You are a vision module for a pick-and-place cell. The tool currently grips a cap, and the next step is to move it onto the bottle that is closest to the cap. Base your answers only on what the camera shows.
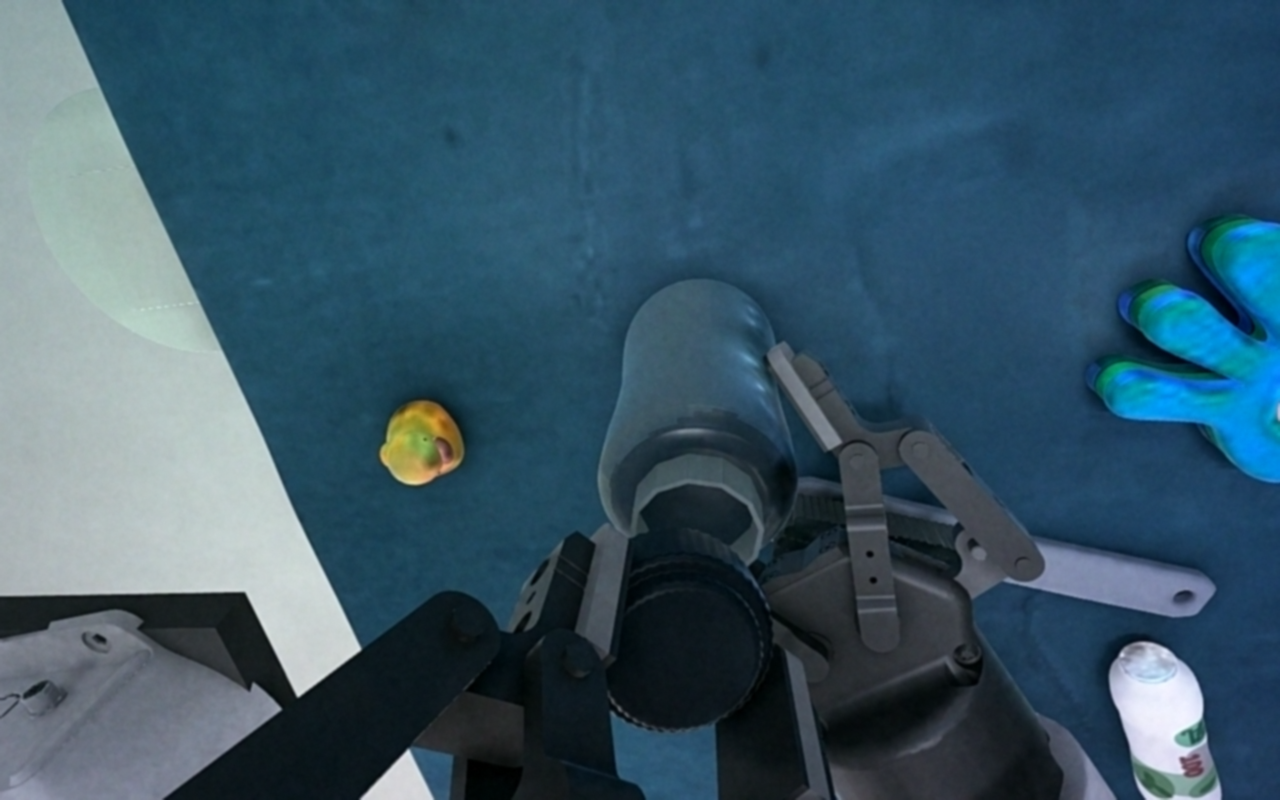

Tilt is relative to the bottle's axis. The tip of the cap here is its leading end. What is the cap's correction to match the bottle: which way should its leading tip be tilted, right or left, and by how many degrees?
Right, 9.3 degrees
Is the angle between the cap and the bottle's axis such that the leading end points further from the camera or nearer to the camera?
further
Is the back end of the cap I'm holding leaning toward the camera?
Yes.
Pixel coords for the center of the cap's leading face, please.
[669, 611]
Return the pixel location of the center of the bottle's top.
[695, 534]
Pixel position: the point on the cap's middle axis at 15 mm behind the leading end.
[677, 646]
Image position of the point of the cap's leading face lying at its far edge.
[669, 693]
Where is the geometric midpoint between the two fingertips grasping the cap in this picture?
[676, 632]
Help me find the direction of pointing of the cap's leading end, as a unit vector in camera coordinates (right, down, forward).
[-0.08, -0.18, 0.98]
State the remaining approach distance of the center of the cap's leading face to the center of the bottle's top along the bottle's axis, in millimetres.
28.6 mm
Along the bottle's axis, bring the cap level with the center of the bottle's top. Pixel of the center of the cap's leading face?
[674, 532]
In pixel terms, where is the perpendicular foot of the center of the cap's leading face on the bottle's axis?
[692, 614]
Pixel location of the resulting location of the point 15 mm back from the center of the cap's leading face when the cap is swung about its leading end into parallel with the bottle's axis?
[665, 663]
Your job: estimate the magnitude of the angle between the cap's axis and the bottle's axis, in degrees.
20.0°
